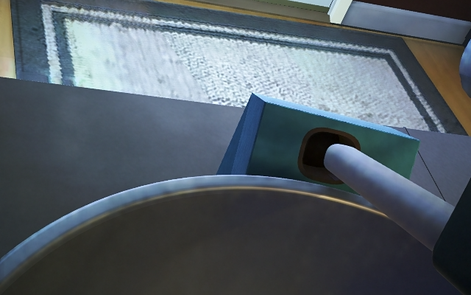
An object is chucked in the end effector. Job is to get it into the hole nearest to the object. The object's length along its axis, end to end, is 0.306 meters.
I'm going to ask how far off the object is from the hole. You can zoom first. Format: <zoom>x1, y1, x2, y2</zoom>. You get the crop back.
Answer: <zoom>260, 90, 380, 210</zoom>
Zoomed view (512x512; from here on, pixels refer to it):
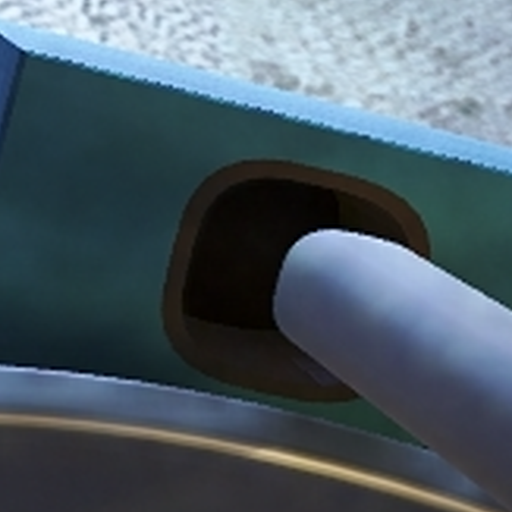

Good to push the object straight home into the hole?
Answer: Yes. It's lined up and straight, so push it straight in.

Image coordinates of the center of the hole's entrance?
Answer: (296,281)

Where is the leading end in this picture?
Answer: (348,293)

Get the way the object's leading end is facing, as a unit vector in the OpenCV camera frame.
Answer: [-0.10, -0.18, 0.98]

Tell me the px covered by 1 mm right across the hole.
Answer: 13.0

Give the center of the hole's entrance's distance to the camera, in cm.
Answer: 23.7 cm

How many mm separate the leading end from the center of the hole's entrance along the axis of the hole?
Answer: 11.5 mm

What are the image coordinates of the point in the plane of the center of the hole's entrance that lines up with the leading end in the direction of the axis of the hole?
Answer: (310,266)

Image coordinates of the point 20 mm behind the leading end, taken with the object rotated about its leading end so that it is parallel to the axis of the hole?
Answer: (423,347)
